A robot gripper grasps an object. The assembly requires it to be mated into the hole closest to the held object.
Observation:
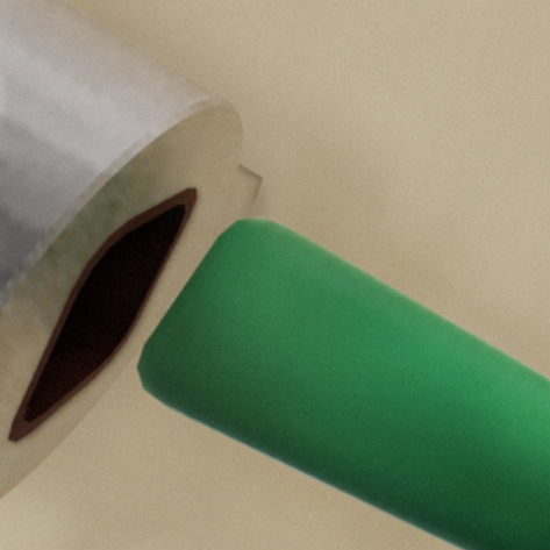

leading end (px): x=184, y=290
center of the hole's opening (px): x=110, y=308
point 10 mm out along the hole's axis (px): x=196, y=352
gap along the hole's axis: 5.3 mm
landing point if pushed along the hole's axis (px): x=139, y=266
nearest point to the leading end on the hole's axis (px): x=156, y=332
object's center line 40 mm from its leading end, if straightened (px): x=478, y=445

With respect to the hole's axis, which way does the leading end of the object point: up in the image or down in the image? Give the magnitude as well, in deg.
0°

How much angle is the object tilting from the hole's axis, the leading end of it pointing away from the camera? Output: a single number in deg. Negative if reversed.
+1

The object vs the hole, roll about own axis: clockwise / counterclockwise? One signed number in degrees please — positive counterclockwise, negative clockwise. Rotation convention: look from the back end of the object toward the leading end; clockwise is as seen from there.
-32
